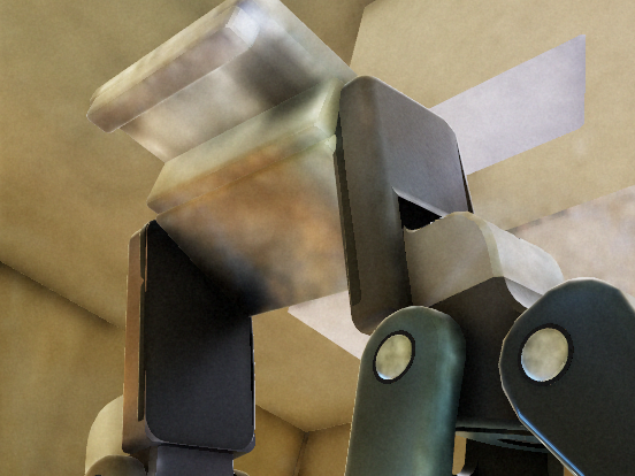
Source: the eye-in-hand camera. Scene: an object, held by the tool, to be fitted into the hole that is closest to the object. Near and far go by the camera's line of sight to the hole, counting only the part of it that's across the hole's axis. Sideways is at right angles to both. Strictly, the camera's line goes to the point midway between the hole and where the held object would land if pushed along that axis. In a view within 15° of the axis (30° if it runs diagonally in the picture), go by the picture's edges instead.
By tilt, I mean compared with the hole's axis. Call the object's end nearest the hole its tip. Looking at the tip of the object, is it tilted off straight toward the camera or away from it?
Toward

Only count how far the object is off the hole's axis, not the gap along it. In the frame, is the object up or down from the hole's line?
It's down from the line in the frame.

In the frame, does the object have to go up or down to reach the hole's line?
It has to go up in the frame.

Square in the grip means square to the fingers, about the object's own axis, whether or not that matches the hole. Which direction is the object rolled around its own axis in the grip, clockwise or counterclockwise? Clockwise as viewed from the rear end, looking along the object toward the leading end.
Clockwise

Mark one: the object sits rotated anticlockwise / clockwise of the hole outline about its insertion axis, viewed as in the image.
clockwise

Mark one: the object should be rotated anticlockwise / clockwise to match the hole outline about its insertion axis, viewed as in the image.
anticlockwise

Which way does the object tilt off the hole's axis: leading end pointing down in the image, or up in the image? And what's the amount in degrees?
Down, 1°
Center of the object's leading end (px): (345, 249)
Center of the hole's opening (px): (470, 129)
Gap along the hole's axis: 6 mm
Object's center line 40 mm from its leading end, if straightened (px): (151, 104)
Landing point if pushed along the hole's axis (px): (370, 267)
